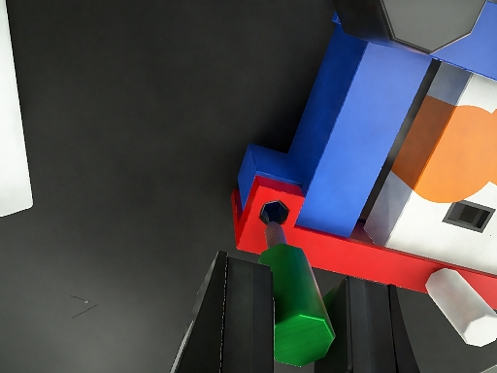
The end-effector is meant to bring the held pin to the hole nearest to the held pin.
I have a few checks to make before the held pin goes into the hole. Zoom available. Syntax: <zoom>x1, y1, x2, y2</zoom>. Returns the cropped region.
<zoom>210, 200, 310, 300</zoom>
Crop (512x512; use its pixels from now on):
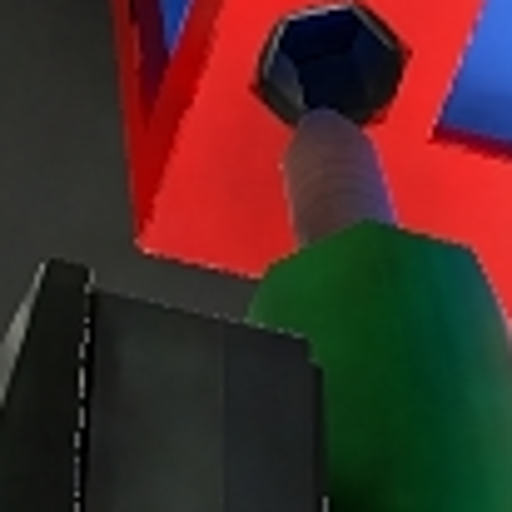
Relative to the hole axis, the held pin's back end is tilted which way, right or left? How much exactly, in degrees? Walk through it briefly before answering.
Leading end at (321,126)
30 mm back along its center line: (386,400)
If it were straight, that would be at (399,404)
The difference has a component of 11.0 px left
At about 19.75 px/mm, that's 11.0 / 19.75 = 0.6 mm
Its back end leans asin(0.6 / 30) = 1° that way, so its leading end points right
Answer: Left, 1°
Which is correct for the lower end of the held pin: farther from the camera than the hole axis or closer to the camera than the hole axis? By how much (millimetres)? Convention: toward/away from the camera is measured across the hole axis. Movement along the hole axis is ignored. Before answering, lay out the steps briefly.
Leading end at (321,126), hole at (331,69)
Gap along the axis ≈ 1.7 mm
Pushed straight in, it lands at (317,114)
Its miss has a component of 39.7 px farther from the camera
Scale that way ≈ 13.85 px/mm
Offset = 39.7 / 13.85 = 2.9 mm
Answer: Farther, 2.9 mm
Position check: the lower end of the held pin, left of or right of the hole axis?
Left
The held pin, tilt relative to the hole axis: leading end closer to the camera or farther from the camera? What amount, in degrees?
Farther, 1°
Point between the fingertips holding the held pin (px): (430,429)
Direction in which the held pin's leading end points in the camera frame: [-0.06, -0.38, 0.92]
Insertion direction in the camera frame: [-0.08, -0.39, 0.92]
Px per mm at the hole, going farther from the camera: 14.0
